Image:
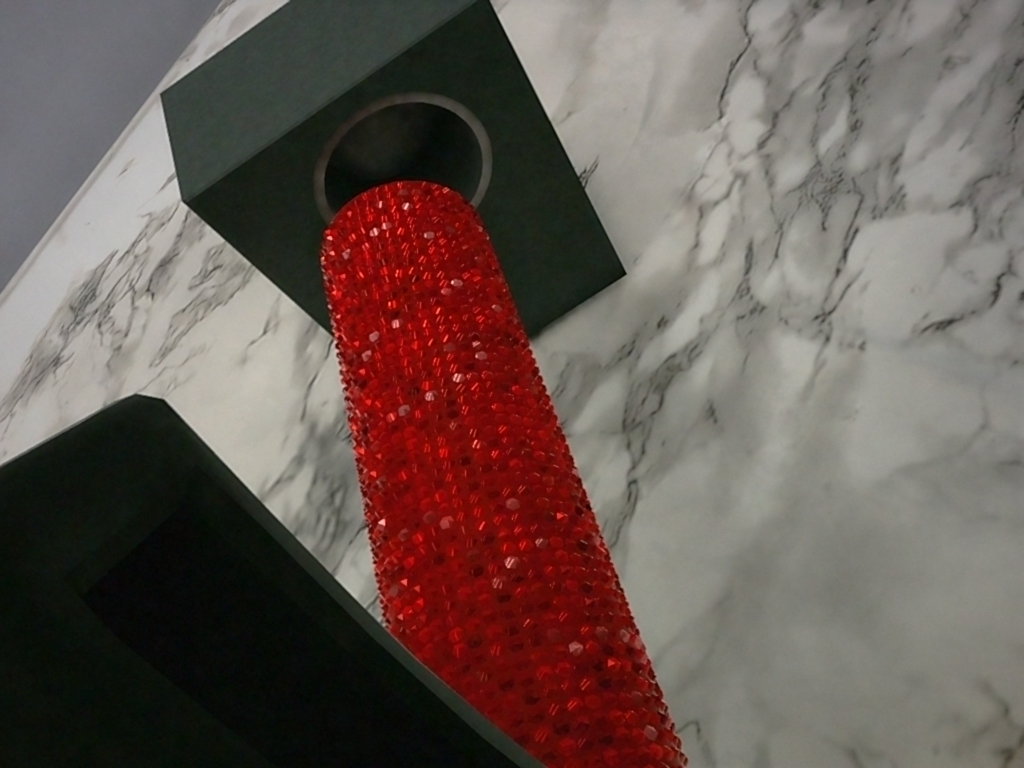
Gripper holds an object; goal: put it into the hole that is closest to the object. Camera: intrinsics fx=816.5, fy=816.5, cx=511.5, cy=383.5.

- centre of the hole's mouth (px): (406, 178)
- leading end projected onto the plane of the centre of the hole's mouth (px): (376, 187)
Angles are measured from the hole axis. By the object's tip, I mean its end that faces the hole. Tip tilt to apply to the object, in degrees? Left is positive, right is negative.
+6°
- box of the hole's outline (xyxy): [324, 102, 482, 244]
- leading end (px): (402, 243)
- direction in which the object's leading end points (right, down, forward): [-0.26, -0.75, 0.61]
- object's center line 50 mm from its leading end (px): (446, 402)
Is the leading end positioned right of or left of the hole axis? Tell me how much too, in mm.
left, 7.9 mm
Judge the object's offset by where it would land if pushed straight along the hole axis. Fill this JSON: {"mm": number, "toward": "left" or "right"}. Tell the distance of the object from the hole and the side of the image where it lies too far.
{"mm": 7.9, "toward": "left"}
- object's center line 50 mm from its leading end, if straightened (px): (471, 391)
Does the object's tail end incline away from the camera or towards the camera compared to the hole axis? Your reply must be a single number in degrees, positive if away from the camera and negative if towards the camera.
0
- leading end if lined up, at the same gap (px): (433, 232)
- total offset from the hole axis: 8.0 mm
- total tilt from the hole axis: 6 degrees
